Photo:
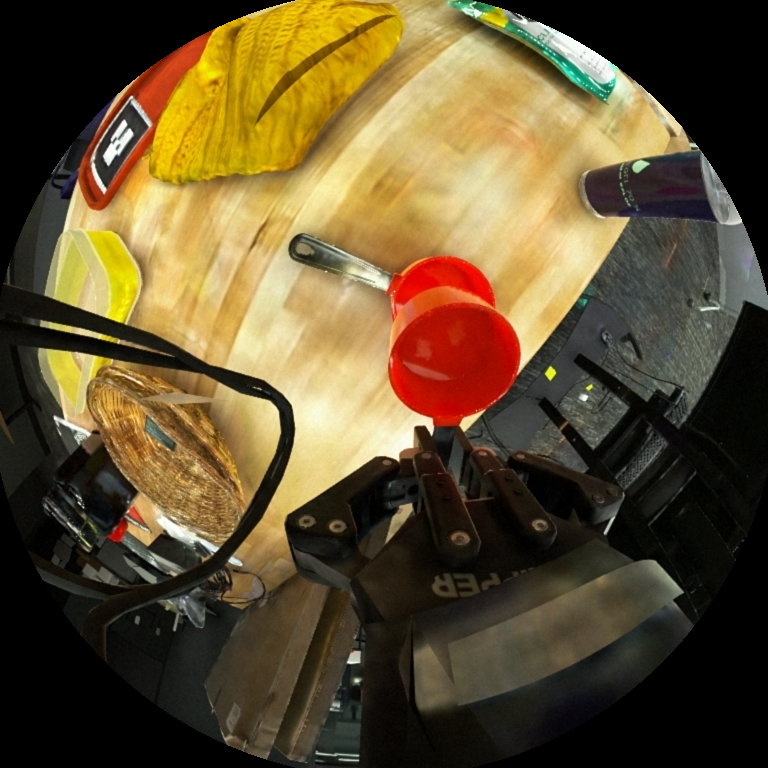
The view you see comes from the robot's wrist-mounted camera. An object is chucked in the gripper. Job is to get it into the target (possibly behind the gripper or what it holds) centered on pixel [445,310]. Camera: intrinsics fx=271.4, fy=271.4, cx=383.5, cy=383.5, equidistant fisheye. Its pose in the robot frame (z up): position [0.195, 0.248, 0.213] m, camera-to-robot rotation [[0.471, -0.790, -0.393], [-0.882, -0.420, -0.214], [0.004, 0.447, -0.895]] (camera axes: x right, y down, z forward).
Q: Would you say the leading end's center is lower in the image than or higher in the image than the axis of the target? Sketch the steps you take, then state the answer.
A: Leading end at x=444, y=337, target at x=445, y=310
Gap along the axis ≈ 37.2 mm
Pushed straight in, it lands at x=433, y=321
Its miss has a component of 12.3 px toward the bottom of the picture
Scale that way ≈ 1.44 px/mm
Offset = 12.3 / 1.44 = 8.5 mm
So: lower
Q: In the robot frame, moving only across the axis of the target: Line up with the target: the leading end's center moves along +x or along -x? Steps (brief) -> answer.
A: Move right ≈ 8.1 mm, along [0.47, -0.88, 0.00]
Move toward the bottom of the picture ≈ -8.5 mm, along [-0.88, -0.47, 0.00]
x: 8.1 × 0.47 + -8.5 × -0.88 = 11.3 mm
So: +x
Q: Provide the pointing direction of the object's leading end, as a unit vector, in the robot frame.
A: [0.14, 0.07, -0.99]
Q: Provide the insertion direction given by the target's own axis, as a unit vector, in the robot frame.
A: [0.00, 0.00, -1.00]
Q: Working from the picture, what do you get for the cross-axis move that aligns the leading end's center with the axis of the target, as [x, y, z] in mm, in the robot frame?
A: [11.4, -3.1, 0.0]
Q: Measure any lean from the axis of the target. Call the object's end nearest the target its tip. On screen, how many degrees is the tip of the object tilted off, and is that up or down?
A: 9°, up
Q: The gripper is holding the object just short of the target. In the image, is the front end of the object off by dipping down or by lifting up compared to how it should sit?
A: up
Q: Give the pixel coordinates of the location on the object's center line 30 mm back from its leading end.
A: x=457, y=366
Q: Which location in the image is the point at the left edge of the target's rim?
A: x=394, y=308
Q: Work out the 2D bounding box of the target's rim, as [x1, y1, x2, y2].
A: [394, 259, 492, 357]
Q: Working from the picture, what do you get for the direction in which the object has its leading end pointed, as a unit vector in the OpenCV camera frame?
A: [0.00, -0.58, 0.82]
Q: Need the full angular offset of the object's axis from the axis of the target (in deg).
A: 9 degrees
